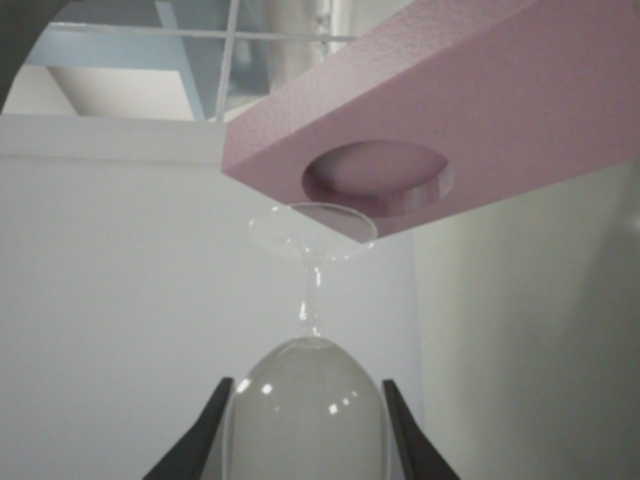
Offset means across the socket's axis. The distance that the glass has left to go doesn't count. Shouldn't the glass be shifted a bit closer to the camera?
Yes
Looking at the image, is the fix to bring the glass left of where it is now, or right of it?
The fix is to bring it right.
